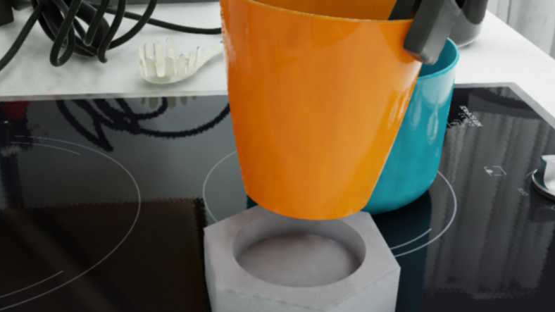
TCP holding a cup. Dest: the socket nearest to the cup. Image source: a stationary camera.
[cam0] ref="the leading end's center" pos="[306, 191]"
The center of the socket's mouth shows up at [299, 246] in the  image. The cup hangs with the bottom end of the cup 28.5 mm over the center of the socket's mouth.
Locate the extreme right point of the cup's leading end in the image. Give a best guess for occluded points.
[369, 197]
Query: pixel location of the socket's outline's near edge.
[297, 287]
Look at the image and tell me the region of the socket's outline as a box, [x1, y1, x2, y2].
[232, 211, 365, 287]
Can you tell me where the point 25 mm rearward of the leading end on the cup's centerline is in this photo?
[313, 133]
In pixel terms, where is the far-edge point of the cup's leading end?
[307, 165]
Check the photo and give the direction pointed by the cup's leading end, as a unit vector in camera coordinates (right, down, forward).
[-0.12, 0.89, 0.45]
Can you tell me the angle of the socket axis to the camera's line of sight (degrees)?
55.5
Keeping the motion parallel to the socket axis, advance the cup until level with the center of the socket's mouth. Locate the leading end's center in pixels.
[304, 249]
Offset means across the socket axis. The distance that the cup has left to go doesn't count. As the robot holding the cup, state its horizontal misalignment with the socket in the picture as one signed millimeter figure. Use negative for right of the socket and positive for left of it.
-2.1 mm
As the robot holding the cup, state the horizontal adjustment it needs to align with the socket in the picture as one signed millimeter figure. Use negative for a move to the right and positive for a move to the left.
+2.1 mm
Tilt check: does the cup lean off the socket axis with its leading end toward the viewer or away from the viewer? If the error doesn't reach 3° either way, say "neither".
toward
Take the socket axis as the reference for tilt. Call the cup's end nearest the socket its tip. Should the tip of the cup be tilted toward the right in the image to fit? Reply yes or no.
yes
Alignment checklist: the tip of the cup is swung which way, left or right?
left
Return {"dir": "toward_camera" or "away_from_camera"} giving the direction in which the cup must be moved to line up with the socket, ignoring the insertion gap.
{"dir": "away_from_camera"}
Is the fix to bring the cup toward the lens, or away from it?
Away from the lens, 2.0 mm.
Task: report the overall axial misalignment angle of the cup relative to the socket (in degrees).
5.1
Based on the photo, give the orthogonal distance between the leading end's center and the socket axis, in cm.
0.28
